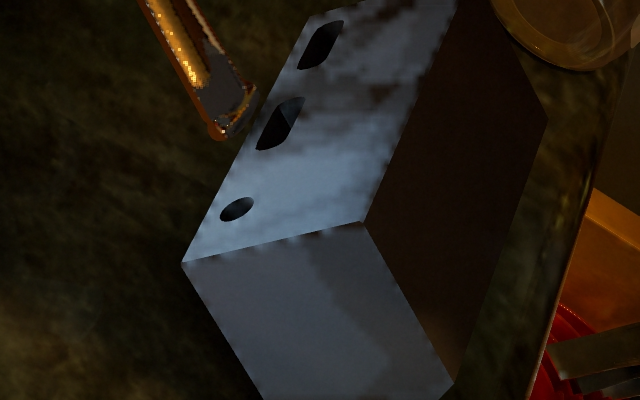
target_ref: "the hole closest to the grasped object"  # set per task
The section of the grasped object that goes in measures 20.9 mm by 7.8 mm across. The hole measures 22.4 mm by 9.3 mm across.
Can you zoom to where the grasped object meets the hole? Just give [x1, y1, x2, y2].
[110, 0, 340, 230]
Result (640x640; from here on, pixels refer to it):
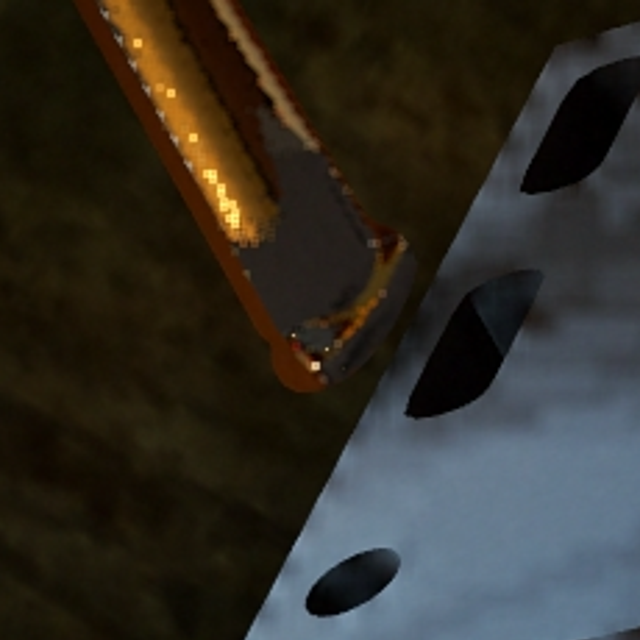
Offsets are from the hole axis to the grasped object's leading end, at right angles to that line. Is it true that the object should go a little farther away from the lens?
No
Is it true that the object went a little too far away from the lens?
Yes
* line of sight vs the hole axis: 65 degrees
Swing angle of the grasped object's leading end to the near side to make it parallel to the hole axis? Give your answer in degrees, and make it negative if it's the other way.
-1
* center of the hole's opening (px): (474, 343)
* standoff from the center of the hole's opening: 1.8 mm
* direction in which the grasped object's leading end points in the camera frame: [0.44, 0.78, 0.44]
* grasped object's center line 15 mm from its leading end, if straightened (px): (286, 211)
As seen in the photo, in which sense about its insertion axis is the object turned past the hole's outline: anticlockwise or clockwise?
clockwise
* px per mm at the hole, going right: 11.1
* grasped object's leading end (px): (363, 343)
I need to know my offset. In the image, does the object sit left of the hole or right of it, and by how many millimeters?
Left of it, 8.7 mm
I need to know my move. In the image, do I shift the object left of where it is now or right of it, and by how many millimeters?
Right of it, 8.7 mm
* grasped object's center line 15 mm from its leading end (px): (286, 210)
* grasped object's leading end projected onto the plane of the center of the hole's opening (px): (372, 359)
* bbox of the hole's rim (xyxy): [404, 268, 543, 419]
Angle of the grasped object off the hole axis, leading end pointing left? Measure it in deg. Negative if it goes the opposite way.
0
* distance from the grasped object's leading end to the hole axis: 11.8 mm
